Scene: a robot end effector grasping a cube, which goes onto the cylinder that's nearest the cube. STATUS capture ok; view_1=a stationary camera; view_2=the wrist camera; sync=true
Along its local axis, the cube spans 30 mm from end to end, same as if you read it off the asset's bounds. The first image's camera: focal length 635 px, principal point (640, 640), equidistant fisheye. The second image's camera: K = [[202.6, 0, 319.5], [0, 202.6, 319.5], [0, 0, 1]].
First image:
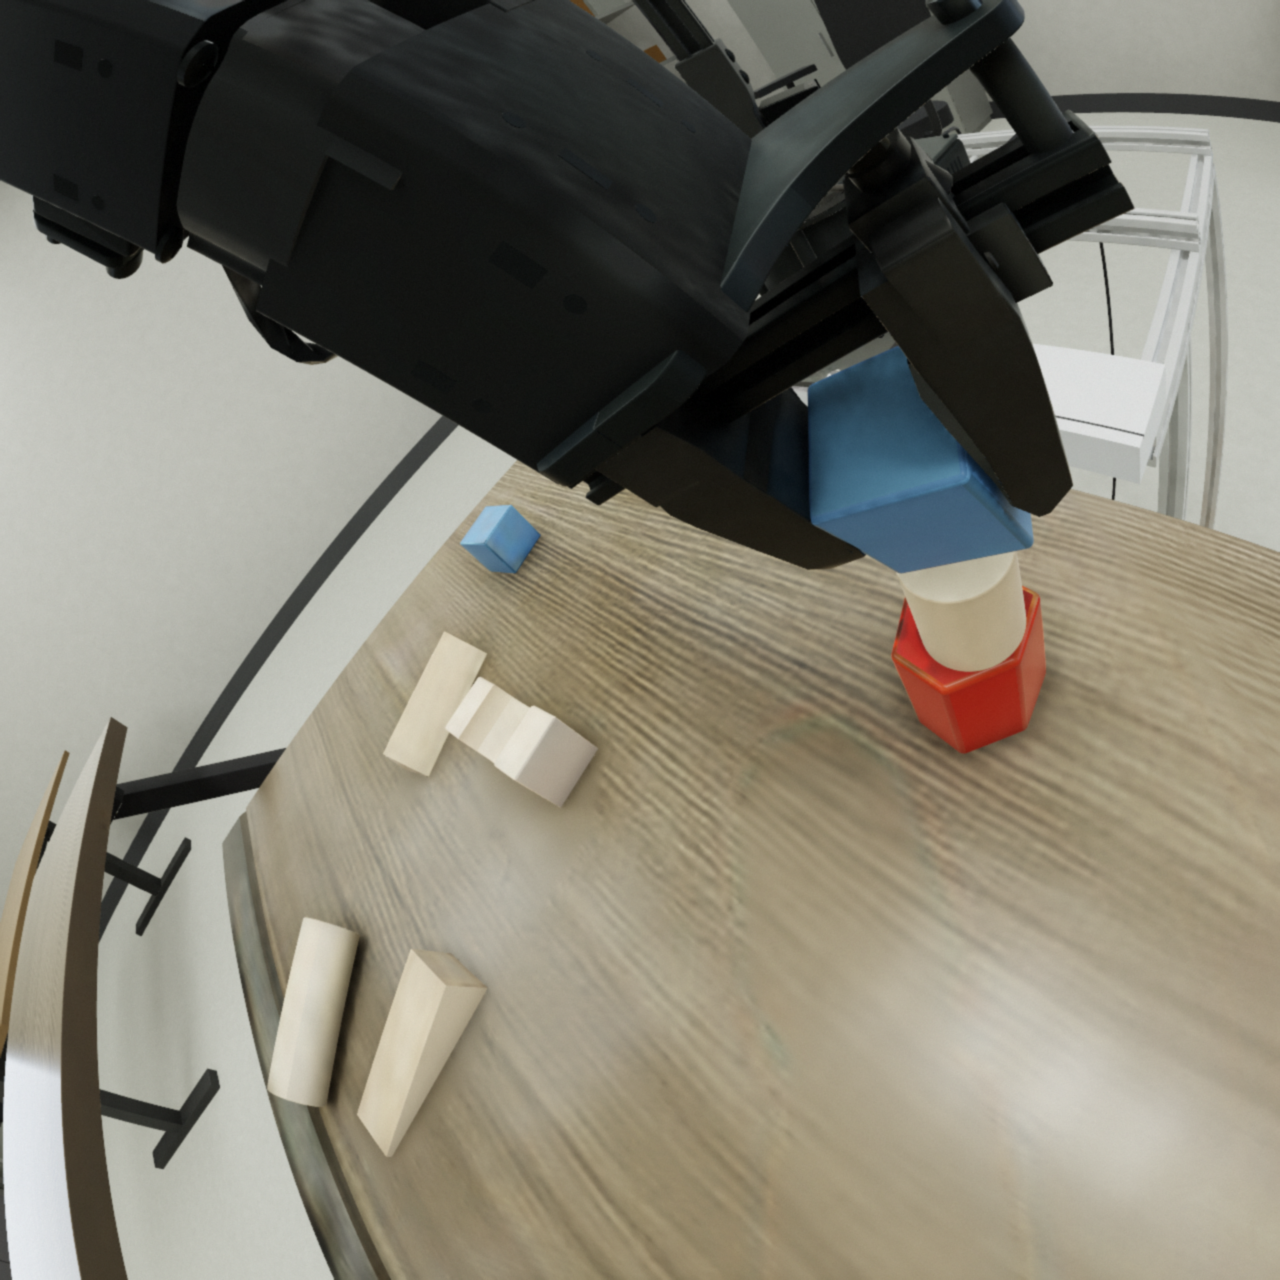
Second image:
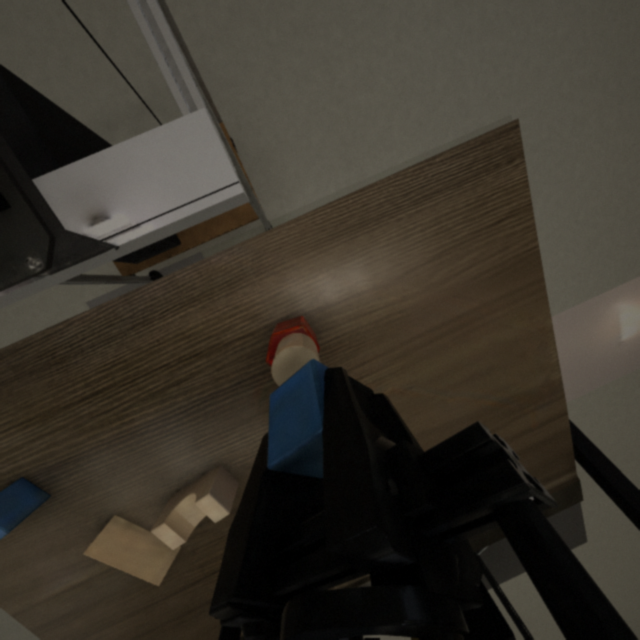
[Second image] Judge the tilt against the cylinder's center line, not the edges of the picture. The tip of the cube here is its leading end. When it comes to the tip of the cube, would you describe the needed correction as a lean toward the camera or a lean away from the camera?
Away
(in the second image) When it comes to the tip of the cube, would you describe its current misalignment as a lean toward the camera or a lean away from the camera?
Toward
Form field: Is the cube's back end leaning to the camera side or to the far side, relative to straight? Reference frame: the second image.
The back end leans 24° to the far side.
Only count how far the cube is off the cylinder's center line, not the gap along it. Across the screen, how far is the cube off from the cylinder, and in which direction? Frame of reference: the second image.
7.7 mm to the right
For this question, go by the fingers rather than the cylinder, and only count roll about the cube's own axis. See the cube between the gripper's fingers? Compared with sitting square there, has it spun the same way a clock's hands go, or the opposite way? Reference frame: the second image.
It has spun the same way as a clock's hands, by 6°.
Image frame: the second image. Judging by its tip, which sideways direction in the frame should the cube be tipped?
Right
